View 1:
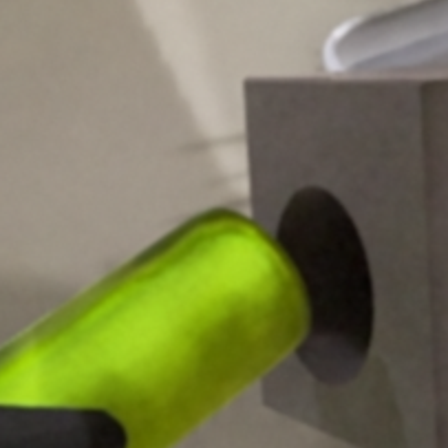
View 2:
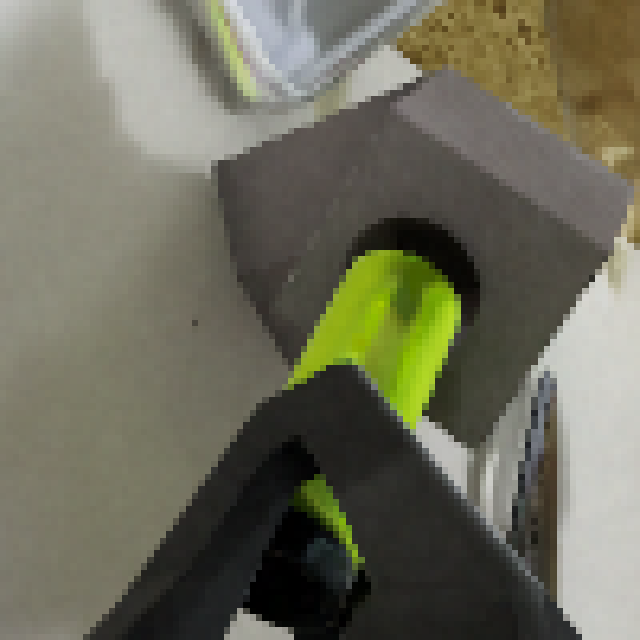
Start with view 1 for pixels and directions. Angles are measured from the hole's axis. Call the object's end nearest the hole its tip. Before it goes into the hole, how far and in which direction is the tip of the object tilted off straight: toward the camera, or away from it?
3° away from the camera
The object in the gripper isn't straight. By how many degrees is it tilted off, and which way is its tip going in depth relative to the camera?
3°, tip away from the camera
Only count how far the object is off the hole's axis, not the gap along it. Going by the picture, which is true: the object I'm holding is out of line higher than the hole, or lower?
higher
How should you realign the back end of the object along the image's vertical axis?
Tilt it up
